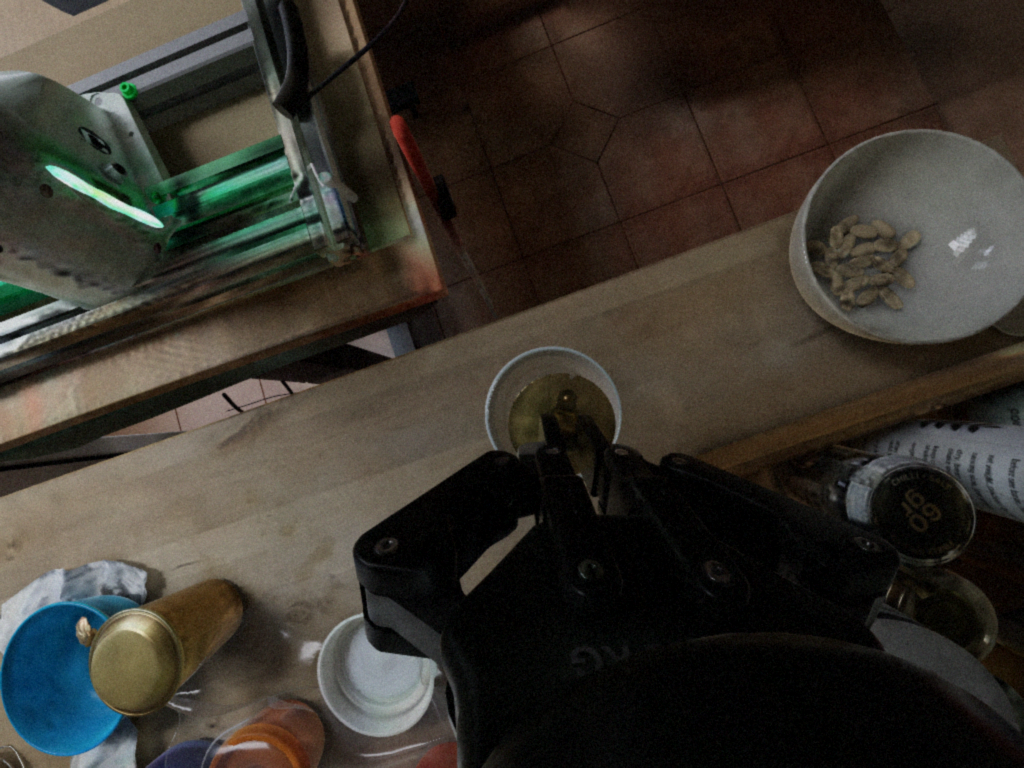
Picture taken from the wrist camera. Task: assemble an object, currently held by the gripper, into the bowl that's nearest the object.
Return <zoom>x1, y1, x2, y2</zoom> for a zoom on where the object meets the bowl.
<zoom>470, 320, 730, 580</zoom>
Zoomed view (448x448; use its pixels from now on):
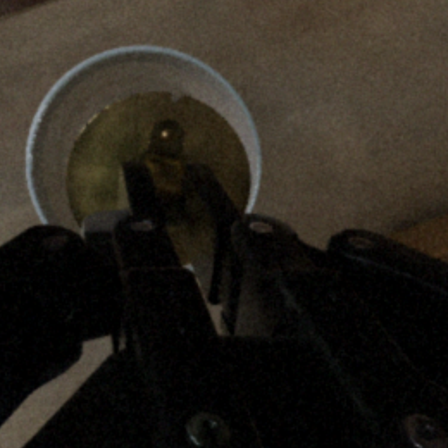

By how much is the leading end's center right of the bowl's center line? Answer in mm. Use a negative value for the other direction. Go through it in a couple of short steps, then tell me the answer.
Leading end at (156, 181), bowl at (142, 163)
Gap along the axis ≈ 27.7 mm
Pushed straight in, it lands at (153, 176)
Its miss has a component of 10.5 px right
Scale that way ≈ 2.69 px/mm
Offset = 10.5 / 2.69 = 3.9 mm
Answer: 3.9

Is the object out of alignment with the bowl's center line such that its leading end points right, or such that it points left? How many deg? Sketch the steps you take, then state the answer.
Leading end at (156, 181)
20 mm back along its center line: (161, 199)
If it were straight, that would be at (160, 185)
The difference has a component of 0.8 px right
At about 3.44 px/mm, that's 0.8 / 3.44 = 0.2 mm
Its rear end leans asin(0.2 / 20) = 1° that way, so its leading end points left
Answer: Left, 1 degree

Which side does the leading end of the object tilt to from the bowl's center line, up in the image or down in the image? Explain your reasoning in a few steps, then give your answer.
Leading end at (156, 181)
20 mm back along its center line: (161, 199)
If it were straight, that would be at (160, 185)
The difference has a component of 14.3 px down in the image
At about 3.43 px/mm, that's 14.3 / 3.43 = 4.2 mm
Its rear end leans asin(4.2 / 20) = 12° that way, so its leading end points up in the image
Answer: Up

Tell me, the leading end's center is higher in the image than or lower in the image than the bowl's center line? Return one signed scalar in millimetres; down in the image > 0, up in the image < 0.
5.1

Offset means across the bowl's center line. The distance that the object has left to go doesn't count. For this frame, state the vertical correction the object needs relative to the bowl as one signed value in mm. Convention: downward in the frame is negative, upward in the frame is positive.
+5.1 mm

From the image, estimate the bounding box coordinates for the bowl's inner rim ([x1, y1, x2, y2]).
[33, 53, 256, 276]

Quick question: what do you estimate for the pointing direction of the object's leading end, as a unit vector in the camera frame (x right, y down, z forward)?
[0.08, -0.15, 0.99]

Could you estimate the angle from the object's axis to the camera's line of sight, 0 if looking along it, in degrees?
16 degrees

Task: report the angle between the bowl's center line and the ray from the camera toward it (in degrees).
2 degrees
